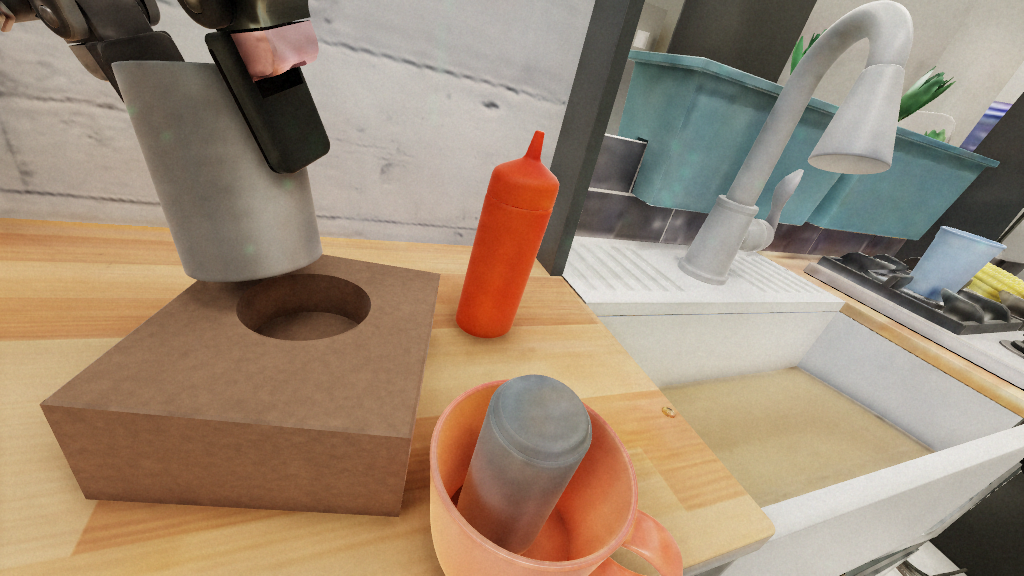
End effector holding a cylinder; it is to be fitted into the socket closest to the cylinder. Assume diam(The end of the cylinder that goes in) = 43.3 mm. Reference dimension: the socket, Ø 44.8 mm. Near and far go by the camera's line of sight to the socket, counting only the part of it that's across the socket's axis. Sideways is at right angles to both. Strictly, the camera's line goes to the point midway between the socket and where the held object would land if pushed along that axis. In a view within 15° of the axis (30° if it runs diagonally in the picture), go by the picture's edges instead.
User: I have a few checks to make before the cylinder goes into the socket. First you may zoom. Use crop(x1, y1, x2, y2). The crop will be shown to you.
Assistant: crop(40, 40, 430, 430)
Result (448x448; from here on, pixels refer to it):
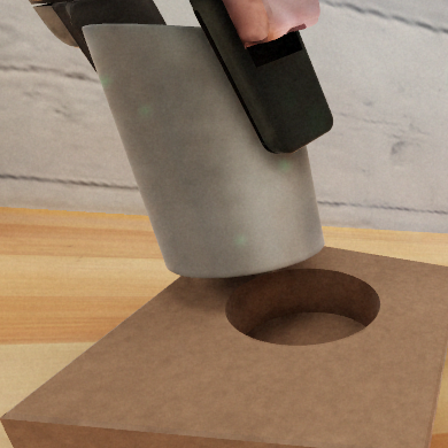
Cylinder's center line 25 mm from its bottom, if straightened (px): (244, 177)
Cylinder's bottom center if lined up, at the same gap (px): (307, 271)
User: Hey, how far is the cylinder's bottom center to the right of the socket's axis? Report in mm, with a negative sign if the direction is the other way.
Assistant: -15
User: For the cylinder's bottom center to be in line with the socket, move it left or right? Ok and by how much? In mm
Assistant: 15 mm right
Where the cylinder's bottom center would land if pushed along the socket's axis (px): (254, 283)
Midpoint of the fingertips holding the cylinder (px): (243, 142)
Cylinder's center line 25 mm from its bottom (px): (230, 173)
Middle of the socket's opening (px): (308, 302)
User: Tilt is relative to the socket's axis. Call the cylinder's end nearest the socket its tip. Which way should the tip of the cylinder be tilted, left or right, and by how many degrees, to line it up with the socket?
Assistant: Left, 8 degrees
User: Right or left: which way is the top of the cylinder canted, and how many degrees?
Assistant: Left, 8 degrees
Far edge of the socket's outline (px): (303, 268)
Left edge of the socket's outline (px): (225, 307)
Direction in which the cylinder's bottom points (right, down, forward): [-0.01, 0.92, 0.40]
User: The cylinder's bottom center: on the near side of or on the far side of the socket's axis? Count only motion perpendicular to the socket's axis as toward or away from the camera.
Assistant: Far side
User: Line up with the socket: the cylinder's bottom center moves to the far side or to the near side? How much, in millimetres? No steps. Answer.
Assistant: 13 mm to the near side
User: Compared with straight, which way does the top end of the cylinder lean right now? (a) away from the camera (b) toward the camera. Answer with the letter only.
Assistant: a
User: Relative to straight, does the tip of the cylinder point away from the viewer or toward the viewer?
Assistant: toward
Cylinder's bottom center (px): (251, 252)
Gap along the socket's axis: 12 mm
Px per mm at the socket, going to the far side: 1.7
